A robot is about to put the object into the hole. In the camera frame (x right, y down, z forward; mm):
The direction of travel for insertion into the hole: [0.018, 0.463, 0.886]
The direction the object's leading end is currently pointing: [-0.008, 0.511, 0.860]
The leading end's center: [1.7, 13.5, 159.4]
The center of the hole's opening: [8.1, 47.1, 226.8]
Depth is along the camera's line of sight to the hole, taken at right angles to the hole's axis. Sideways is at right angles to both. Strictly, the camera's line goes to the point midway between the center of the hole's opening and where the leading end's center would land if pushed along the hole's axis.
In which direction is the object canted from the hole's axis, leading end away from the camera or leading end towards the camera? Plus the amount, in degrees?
3° towards
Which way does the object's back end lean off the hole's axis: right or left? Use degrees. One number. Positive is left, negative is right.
-1
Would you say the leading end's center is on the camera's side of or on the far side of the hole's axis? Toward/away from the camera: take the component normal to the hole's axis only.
camera's side
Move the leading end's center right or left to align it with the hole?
right
